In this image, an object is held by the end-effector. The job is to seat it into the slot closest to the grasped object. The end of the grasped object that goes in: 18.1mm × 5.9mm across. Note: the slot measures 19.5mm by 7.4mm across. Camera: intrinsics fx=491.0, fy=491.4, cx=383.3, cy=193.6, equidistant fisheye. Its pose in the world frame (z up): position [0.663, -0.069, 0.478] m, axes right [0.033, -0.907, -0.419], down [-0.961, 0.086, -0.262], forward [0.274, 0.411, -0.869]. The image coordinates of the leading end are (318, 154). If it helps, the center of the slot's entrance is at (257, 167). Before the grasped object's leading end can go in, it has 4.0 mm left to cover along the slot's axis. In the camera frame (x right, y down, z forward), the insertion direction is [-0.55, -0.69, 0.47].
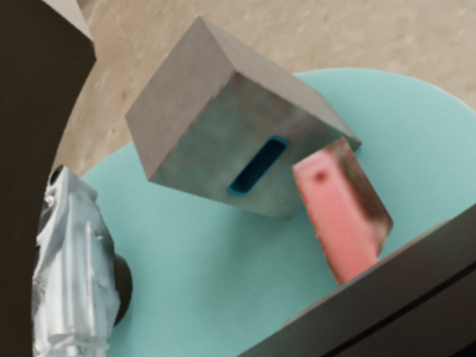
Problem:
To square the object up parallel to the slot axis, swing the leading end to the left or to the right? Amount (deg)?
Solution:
Left, 8 deg
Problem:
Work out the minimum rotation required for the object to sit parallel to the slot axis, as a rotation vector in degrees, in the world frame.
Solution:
[3, -3, 7]
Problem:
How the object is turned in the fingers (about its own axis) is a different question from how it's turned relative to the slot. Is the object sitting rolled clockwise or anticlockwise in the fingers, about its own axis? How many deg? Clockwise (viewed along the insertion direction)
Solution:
Clockwise, 15 deg
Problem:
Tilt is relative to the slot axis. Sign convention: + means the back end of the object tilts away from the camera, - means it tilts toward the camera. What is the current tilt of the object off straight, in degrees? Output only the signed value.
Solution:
-2
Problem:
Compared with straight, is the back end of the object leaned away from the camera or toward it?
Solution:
Toward the camera
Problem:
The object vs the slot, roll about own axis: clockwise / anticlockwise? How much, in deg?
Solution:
Clockwise, 23 deg
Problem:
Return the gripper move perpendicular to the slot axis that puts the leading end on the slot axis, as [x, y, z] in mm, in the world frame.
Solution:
[-8.7, 10.5, 10.3]
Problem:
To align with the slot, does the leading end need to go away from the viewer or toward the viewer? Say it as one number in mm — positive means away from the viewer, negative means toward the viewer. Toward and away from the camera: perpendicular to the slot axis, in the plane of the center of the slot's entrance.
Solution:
-5.8
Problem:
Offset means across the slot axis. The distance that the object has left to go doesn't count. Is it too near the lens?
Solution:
No
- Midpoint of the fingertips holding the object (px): (393, 308)
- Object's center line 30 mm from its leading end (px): (360, 236)
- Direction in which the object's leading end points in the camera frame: [-0.43, -0.74, 0.52]
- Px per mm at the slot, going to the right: 3.6
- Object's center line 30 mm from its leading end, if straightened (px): (375, 230)
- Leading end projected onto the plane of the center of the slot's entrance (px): (311, 145)
